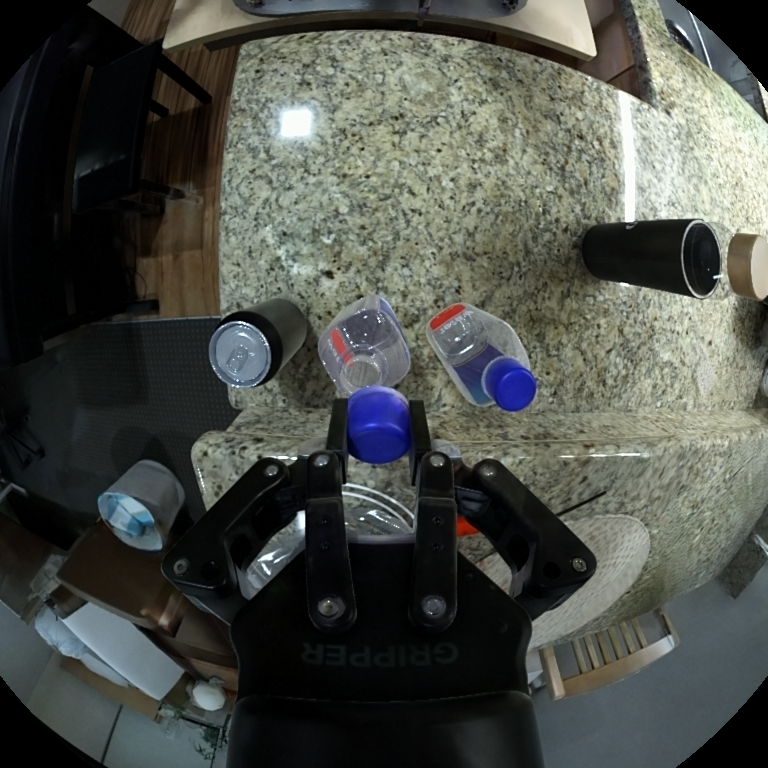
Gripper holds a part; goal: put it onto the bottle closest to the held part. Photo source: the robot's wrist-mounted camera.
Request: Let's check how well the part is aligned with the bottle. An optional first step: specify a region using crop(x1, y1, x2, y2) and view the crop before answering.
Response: crop(300, 330, 440, 470)
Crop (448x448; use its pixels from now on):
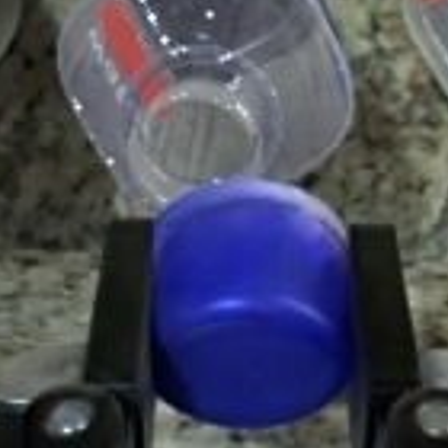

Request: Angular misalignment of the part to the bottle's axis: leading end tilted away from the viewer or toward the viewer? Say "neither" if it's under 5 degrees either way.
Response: toward

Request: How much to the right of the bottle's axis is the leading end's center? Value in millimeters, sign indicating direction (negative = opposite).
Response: 10
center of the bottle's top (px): (194, 156)
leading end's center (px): (247, 252)
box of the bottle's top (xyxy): [126, 90, 263, 219]
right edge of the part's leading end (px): (348, 257)
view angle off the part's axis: 47 degrees
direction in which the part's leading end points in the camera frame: [-0.02, -0.67, 0.74]
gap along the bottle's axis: 39 mm
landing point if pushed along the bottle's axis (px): (247, 164)
